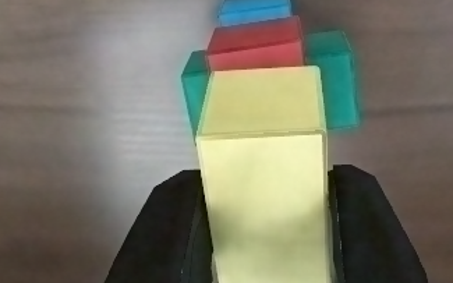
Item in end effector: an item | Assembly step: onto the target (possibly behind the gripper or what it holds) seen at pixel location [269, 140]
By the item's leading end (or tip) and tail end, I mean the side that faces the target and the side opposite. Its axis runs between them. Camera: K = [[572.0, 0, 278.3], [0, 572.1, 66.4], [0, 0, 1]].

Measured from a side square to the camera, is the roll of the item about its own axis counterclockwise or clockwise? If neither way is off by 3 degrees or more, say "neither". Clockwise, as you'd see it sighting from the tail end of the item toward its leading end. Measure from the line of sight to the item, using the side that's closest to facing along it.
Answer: Counterclockwise
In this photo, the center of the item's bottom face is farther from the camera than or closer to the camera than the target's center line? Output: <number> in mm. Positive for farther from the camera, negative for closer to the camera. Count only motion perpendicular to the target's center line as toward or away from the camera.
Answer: 0
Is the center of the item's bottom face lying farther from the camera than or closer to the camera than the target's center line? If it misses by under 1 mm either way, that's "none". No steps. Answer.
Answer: none
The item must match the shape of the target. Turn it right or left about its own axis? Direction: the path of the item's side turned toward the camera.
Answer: Left
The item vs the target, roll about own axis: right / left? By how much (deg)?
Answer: Right, 5 degrees
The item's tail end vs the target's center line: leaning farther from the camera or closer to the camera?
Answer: Farther
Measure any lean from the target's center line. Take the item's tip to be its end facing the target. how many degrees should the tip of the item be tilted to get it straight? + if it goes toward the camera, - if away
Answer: -11°
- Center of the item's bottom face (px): (271, 161)
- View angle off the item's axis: 39 degrees
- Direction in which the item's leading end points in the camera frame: [-0.01, -0.50, 0.87]
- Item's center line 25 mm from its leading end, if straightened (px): (271, 210)
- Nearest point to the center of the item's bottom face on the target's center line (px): (269, 161)
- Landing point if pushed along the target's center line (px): (271, 140)
